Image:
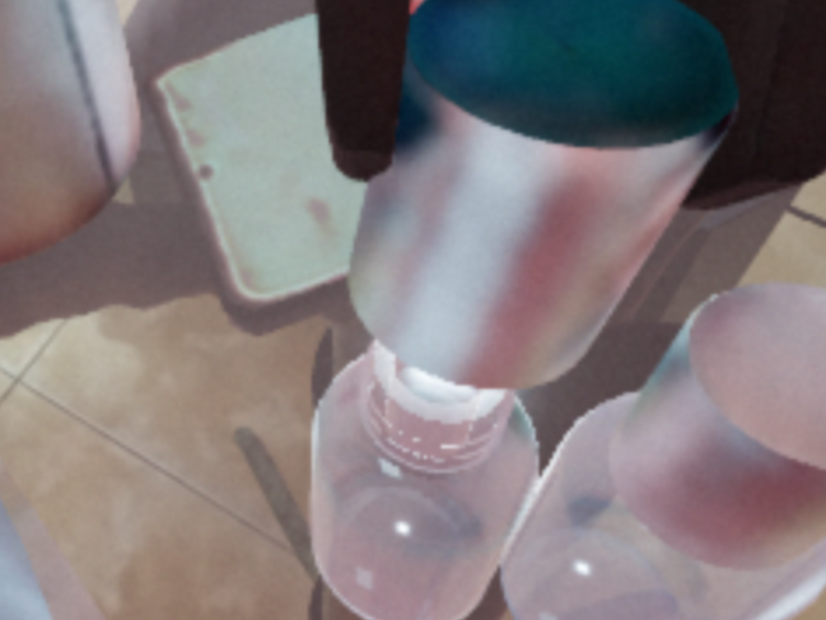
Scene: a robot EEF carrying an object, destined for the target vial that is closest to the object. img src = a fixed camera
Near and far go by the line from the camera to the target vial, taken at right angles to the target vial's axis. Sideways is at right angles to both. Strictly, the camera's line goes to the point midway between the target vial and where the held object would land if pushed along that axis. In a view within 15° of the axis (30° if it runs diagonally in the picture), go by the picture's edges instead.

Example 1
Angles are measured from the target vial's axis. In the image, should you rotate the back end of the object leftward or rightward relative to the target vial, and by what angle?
Leftward, 5°
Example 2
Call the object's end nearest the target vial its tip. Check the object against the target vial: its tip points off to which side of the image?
Left
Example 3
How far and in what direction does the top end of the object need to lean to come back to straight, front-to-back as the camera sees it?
5° toward the camera
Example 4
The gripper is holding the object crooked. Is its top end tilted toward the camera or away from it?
away
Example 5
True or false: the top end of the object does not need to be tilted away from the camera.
True
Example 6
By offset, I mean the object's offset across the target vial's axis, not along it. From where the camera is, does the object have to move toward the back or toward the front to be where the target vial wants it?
back
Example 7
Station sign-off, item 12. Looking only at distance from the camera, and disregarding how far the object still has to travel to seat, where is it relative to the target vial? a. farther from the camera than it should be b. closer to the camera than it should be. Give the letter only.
b
